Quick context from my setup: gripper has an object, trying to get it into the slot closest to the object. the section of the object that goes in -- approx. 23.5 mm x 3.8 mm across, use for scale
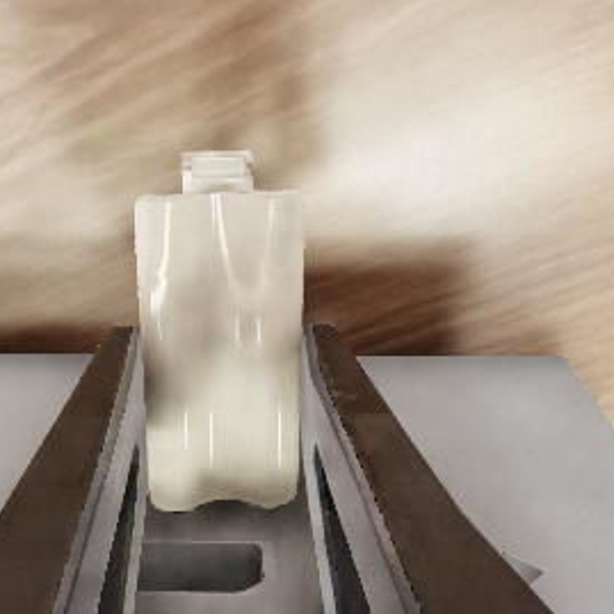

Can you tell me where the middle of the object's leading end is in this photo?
(223,506)
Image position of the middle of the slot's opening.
(176,566)
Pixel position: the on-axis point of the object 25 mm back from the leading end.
(222,379)
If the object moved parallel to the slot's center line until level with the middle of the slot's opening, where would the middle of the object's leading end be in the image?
(224,521)
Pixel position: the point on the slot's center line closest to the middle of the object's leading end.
(175,550)
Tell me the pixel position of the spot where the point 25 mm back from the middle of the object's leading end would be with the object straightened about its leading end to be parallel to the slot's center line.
(222,381)
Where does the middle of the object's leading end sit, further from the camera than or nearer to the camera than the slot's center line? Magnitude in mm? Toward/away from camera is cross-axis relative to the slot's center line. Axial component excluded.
6 mm further
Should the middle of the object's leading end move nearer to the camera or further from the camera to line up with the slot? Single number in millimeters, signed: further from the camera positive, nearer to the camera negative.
-6
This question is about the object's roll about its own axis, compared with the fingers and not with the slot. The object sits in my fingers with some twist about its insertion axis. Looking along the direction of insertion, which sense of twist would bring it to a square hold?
Clockwise
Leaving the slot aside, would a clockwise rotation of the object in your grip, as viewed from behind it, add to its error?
No
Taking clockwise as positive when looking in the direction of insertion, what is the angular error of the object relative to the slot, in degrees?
-4°
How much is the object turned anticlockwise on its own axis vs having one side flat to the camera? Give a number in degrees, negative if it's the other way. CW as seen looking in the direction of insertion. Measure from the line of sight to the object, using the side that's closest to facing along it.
4
